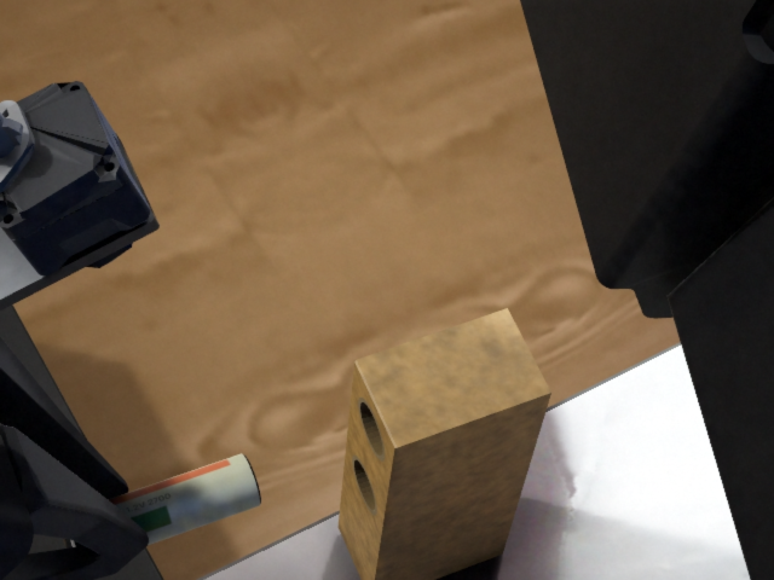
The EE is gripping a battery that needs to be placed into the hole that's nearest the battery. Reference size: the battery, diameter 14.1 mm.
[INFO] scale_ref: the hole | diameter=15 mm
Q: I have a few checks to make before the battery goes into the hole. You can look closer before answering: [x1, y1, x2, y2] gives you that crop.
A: [10, 150, 440, 580]
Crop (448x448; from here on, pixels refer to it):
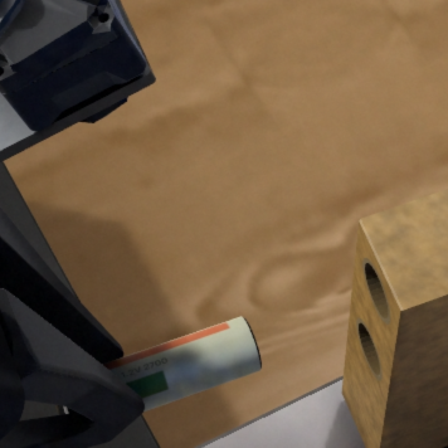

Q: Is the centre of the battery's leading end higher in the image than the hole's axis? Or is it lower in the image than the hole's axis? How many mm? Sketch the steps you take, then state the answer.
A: Leading end at [253, 342], hole at [376, 291]
Gap along the axis ≈ 34.2 mm
Pushed straight in, it lands at [380, 297]
Its miss has a component of 7.4 px down in the image
Scale that way ≈ 3.99 px/mm
Offset = 7.4 / 3.99 = 1.9 mm
So: 1.9 mm lower

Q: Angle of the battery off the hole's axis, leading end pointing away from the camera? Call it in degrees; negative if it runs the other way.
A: 1

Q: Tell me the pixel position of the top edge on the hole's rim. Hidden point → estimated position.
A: [366, 262]

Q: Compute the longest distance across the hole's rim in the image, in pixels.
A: 60

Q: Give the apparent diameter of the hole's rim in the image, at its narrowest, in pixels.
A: 13

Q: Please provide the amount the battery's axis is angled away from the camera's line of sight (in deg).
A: 80

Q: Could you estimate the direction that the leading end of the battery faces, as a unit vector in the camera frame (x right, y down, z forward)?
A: [0.92, -0.30, 0.27]

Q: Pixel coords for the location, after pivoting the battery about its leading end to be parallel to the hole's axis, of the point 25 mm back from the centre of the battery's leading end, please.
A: [156, 376]

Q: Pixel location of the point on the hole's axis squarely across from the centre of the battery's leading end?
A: [249, 335]

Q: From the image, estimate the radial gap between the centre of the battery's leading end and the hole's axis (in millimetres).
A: 2.7
